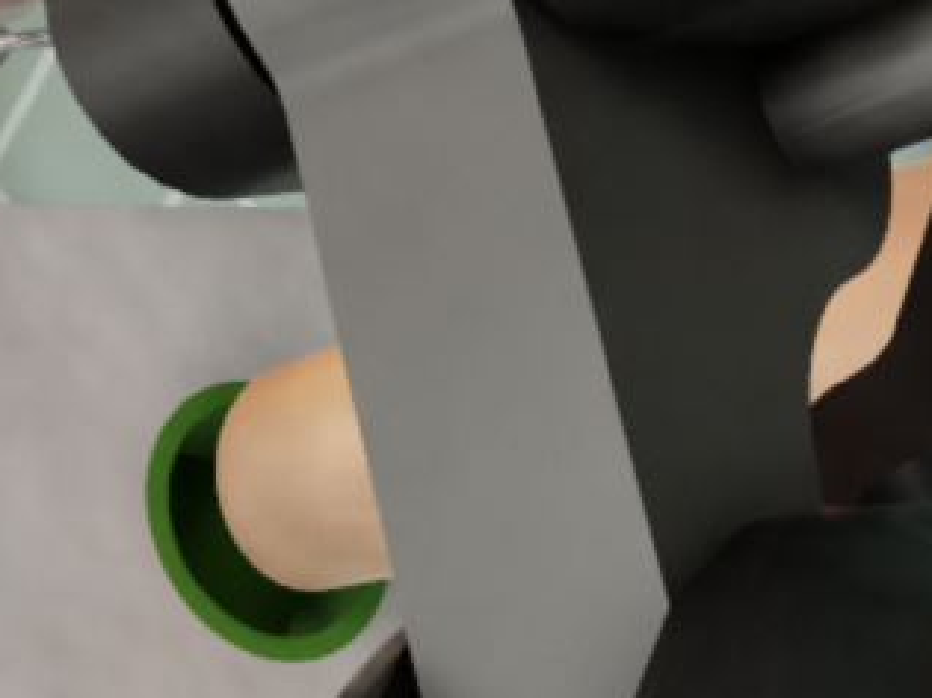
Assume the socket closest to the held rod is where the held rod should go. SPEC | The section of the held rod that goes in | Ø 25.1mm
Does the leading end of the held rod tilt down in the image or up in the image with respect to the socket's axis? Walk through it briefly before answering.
Leading end at (290, 478)
50 mm back along its center line: (644, 389)
If it were straight, that would be at (592, 276)
The difference has a component of 123.4 px down in the image
At about 10.33 px/mm, that's 123.4 / 10.33 = 11.9 mm
Its back end leans asin(11.9 / 50) = 14° that way, so its leading end points up in the image
Answer: up
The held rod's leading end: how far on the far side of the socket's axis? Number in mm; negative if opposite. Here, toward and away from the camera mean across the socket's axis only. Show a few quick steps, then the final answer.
Leading end at (290, 478), socket at (274, 515)
Gap along the axis ≈ 4.1 mm
Pushed straight in, it lands at (269, 492)
Its miss has a component of 7.4 px away from the camera
Scale that way ≈ 7.02 px/mm
Offset = 7.4 / 7.02 = 1.1 mm
Answer: 1.1
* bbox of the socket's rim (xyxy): [167, 401, 372, 636]
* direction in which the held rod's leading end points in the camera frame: [-0.80, 0.31, 0.51]
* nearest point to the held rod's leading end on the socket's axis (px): (295, 501)
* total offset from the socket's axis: 2.7 mm
